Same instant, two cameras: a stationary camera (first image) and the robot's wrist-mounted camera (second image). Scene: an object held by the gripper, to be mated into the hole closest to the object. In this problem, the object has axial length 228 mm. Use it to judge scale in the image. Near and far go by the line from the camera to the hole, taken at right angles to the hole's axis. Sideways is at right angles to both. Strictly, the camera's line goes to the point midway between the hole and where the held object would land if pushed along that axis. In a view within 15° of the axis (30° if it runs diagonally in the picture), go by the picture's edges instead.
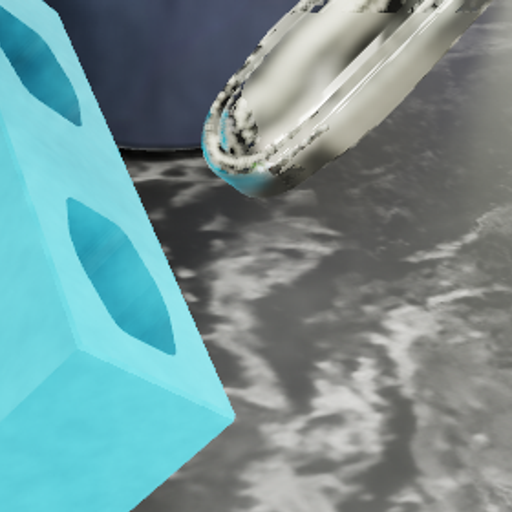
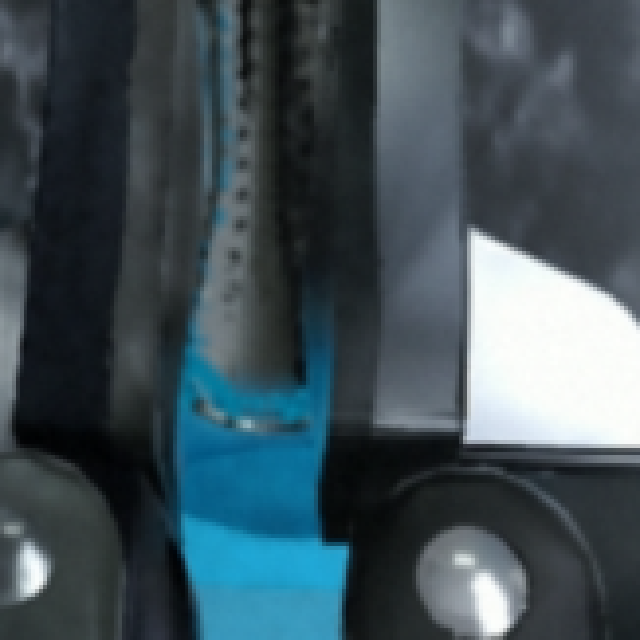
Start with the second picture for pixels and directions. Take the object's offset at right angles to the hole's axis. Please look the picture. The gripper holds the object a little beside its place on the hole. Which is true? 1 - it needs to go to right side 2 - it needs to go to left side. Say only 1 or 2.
1
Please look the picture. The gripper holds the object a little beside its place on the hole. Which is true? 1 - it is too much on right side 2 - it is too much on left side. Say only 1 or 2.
2
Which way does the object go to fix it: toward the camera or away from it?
Toward the camera, 1.6 mm.
